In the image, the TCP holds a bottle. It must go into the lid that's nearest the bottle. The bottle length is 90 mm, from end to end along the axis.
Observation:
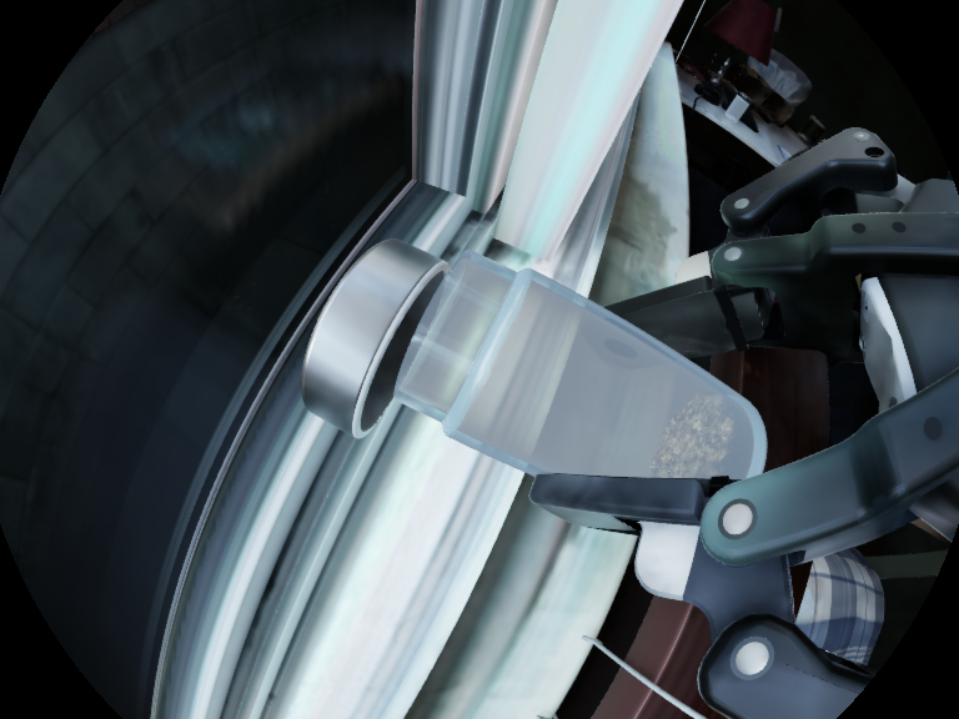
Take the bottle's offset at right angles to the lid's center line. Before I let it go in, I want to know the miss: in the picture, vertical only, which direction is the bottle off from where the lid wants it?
Up
